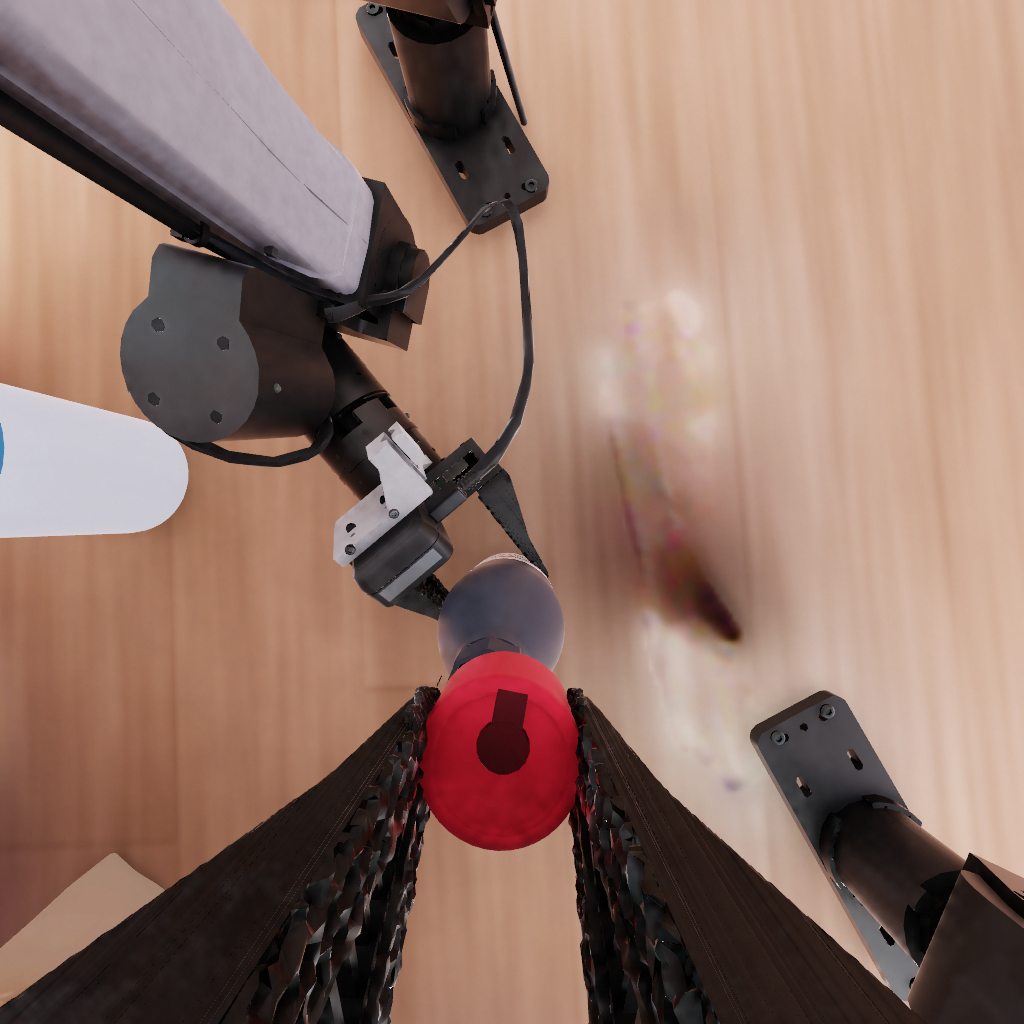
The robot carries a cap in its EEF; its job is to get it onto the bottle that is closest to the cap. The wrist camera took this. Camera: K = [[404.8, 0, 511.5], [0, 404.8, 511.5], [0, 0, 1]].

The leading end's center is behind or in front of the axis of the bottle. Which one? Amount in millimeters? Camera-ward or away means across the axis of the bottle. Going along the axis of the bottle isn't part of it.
4.8 mm in front
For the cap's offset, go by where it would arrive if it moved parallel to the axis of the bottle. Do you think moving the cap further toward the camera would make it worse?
Yes
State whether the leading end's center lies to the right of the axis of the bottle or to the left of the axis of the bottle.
Right
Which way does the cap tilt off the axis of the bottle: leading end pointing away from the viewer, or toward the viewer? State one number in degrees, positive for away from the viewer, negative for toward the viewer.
+2
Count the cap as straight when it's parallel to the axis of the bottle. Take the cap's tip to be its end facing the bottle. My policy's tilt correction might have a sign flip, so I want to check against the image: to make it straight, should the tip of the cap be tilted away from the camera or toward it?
The tip should be tilted toward the camera.
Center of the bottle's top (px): (487,694)
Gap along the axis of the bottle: 24.3 mm
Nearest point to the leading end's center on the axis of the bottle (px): (478,736)
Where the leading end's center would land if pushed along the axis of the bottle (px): (507,681)
